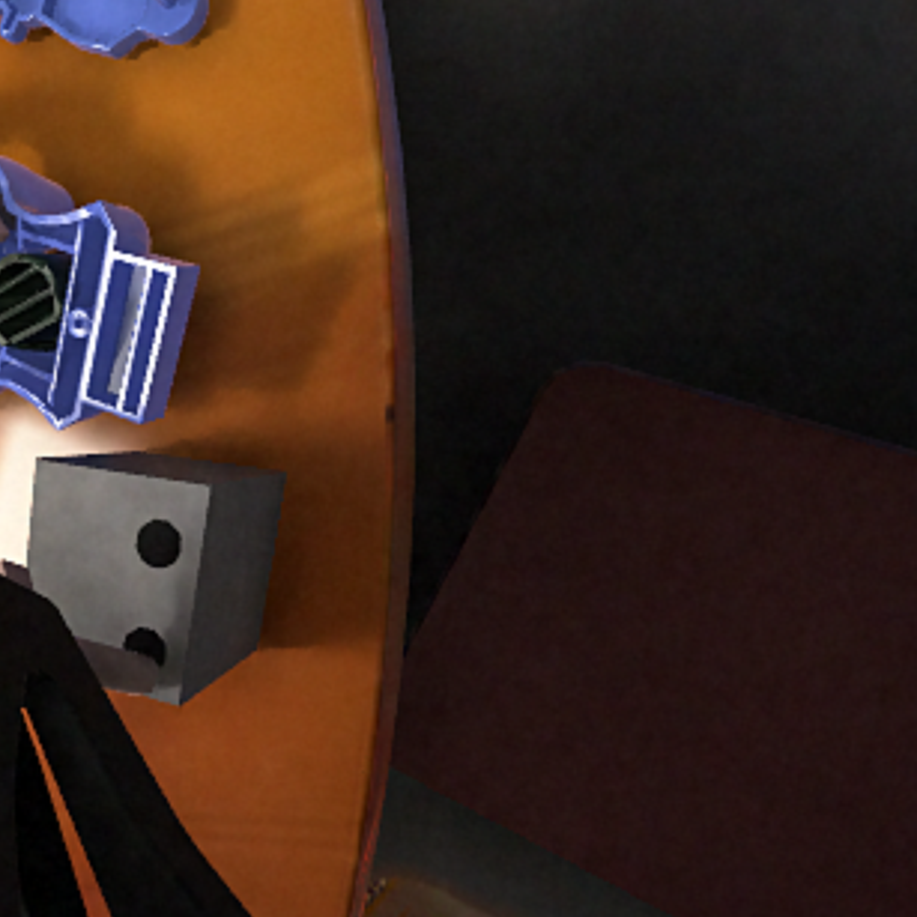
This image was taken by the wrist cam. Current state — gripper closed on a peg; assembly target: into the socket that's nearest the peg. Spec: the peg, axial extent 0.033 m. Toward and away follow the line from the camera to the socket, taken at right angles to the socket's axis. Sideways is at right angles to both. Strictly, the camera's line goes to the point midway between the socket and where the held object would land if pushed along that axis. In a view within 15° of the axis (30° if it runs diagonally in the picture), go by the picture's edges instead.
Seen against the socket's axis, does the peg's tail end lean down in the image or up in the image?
up
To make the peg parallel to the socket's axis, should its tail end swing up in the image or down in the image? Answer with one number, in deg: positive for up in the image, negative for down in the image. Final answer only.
-26
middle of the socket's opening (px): (144, 650)
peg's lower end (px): (142, 675)
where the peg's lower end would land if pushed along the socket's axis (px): (151, 670)
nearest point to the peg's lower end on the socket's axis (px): (135, 655)
